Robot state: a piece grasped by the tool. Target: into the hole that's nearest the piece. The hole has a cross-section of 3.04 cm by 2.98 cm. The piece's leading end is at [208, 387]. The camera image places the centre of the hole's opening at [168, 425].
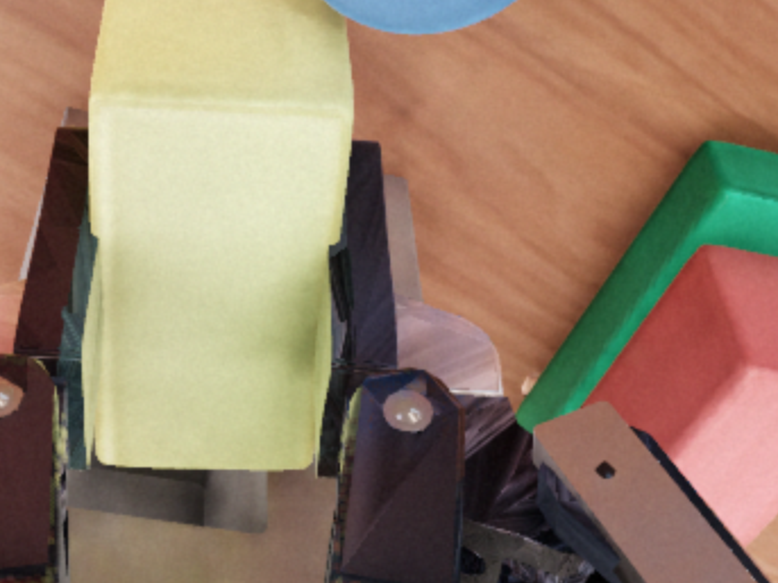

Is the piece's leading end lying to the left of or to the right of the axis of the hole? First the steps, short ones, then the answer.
Leading end at [208, 387], hole at [168, 425]
Gap along the axis ≈ 9.7 mm
Pushed straight in, it lands at [190, 427]
Its miss has a component of 21.2 px to the right
Scale that way ≈ 6.86 px/mm
Offset = 21.2 / 6.86 = 3.1 mm
So: Right
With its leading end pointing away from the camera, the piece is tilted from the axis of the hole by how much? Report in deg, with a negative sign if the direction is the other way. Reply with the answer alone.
-1
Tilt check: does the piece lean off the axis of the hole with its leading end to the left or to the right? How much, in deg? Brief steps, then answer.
Leading end at [208, 387]
50 mm back along its center line: [221, 102]
If it were straight, that would be at [318, 139]
The difference has a component of 103.9 px to the left
At about 8.34 px/mm, that's 103.9 / 8.34 = 12.5 mm
Its rear end leans asin(12.5 / 50) = 14° that way, so its leading end points to the right
So: 14 deg right
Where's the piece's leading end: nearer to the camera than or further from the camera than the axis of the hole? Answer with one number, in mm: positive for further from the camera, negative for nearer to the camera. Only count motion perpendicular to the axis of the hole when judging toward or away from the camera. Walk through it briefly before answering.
Leading end at [208, 387], hole at [168, 425]
Gap along the axis ≈ 9.7 mm
Pushed straight in, it lands at [190, 427]
Its miss has a component of 7.7 px further from the camera
Scale that way ≈ 5.75 px/mm
Offset = 7.7 / 5.75 = 1.3 mm
So: 1.3
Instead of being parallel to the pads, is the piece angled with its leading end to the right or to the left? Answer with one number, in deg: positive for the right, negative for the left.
0
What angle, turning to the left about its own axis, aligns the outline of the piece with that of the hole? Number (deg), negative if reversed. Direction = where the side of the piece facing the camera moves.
-1
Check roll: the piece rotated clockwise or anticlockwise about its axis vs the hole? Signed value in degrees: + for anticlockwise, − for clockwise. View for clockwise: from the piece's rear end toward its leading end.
-1
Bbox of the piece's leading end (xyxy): [94, 309, 314, 476]
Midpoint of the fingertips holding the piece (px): [219, 184]
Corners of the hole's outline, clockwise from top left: [77, 324], [265, 357], [267, 535], [54, 505]
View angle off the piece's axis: 42 deg
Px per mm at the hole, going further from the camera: 5.8
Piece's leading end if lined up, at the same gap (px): [185, 385]
